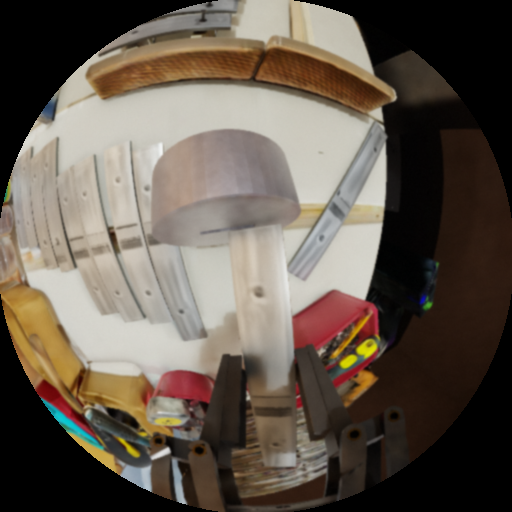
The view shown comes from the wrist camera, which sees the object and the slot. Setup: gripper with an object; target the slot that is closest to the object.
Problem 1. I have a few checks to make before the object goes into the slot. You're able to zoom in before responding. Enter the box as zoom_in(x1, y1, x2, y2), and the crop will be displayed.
zoom_in(110, 160, 330, 380)
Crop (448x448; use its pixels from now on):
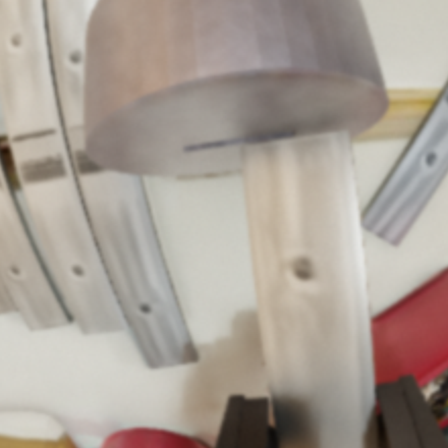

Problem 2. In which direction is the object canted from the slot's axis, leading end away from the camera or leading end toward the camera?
Toward

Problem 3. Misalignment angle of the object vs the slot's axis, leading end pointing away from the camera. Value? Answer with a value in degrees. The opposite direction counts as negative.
-2

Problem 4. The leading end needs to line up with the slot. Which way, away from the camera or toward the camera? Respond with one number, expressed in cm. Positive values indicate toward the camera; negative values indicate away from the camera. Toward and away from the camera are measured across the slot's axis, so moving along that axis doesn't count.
-0.14

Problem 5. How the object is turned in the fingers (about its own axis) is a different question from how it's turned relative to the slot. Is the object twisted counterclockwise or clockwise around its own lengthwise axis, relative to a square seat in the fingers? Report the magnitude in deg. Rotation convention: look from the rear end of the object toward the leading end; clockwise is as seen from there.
Counterclockwise, 10°

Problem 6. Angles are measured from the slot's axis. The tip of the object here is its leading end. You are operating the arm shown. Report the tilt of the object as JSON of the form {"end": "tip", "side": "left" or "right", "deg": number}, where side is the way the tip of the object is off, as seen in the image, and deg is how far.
{"end": "tip", "side": "right", "deg": 4}

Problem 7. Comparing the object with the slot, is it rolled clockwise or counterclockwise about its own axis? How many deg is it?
Counterclockwise, 22°

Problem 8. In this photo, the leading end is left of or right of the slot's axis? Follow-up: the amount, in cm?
Right, 1.62 cm

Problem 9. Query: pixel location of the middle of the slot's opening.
(239, 141)

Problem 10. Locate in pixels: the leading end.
(294, 139)

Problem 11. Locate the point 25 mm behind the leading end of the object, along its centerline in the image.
(303, 224)

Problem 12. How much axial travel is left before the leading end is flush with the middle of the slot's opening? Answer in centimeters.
0.29 cm

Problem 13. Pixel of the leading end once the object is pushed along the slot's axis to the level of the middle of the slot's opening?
(292, 130)

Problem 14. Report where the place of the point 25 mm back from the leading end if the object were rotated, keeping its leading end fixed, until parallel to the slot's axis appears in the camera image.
(309, 223)
